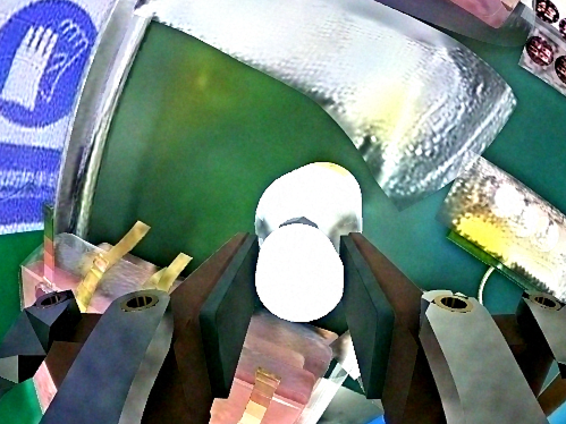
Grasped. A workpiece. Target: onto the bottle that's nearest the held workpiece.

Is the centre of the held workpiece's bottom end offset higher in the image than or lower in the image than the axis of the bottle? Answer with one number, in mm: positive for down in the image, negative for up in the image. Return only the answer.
-5.9
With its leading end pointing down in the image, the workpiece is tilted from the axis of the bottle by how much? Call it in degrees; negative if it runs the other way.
-0.5
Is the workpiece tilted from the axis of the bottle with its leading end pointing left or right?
left
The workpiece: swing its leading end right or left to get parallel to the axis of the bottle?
right
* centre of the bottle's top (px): (293, 242)
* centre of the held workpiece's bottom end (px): (297, 262)
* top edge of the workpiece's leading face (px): (297, 223)
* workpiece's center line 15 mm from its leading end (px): (297, 277)
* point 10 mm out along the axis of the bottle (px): (288, 247)
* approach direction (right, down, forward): [0.22, -0.37, 0.90]
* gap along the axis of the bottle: 52.6 mm
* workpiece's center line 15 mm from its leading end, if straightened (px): (286, 276)
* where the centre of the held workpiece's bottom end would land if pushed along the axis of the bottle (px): (322, 233)
